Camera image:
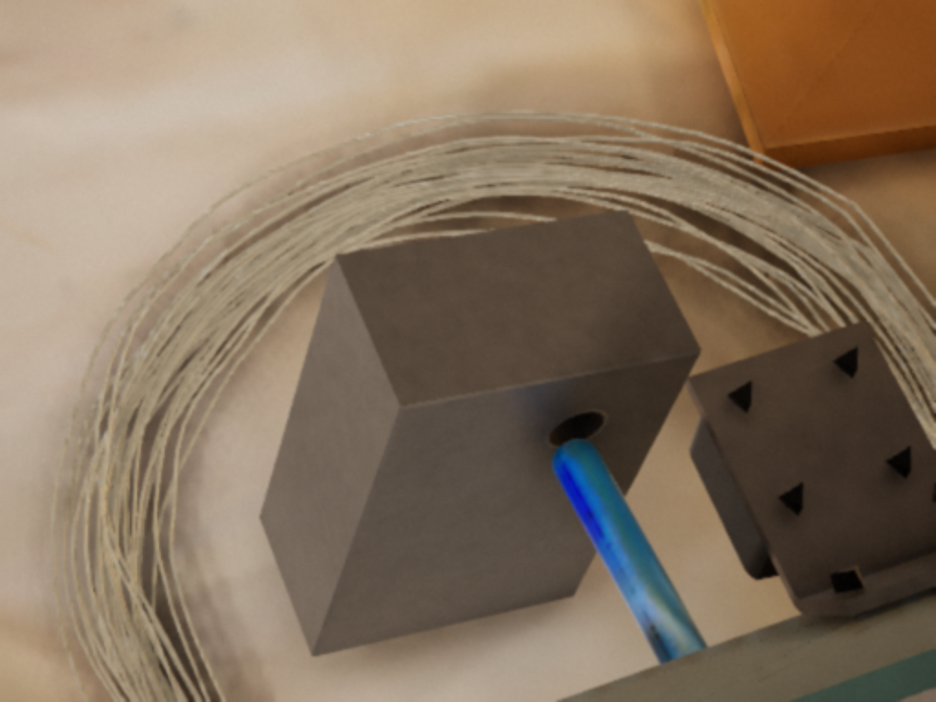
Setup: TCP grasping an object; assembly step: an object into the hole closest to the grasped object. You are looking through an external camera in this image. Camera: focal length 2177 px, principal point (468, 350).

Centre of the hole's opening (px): (576, 429)
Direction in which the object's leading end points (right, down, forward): [-0.37, -0.69, 0.62]
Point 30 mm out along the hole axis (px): (639, 560)
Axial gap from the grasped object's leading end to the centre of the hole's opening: 3 mm
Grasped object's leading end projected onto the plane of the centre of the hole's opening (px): (562, 434)
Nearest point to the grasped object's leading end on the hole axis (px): (583, 443)
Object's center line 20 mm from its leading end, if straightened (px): (610, 536)
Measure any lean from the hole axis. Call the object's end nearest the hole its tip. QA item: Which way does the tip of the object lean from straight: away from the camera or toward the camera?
The tip leans 8.0° away from the camera.
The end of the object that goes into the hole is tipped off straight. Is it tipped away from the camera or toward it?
away
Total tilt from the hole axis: 8.5°
